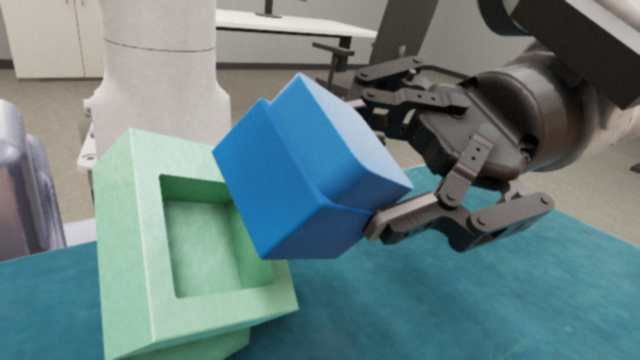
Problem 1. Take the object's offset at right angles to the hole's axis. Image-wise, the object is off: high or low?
Low

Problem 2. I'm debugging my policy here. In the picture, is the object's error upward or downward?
Downward

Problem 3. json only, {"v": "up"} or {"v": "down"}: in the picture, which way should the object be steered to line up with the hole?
{"v": "up"}

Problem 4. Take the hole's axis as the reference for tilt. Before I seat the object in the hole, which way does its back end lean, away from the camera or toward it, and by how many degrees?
Away from the camera, by 12 degrees.

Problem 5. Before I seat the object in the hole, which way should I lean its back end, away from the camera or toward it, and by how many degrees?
Toward the camera, by 12 degrees.

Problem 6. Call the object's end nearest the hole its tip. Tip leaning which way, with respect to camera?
Toward the camera.

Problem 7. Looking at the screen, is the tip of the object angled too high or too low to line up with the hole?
Too low

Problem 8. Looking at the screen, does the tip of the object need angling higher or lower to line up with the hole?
Higher

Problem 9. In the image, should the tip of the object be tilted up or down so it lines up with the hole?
up

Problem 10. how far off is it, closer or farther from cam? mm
farther, 7.6 mm
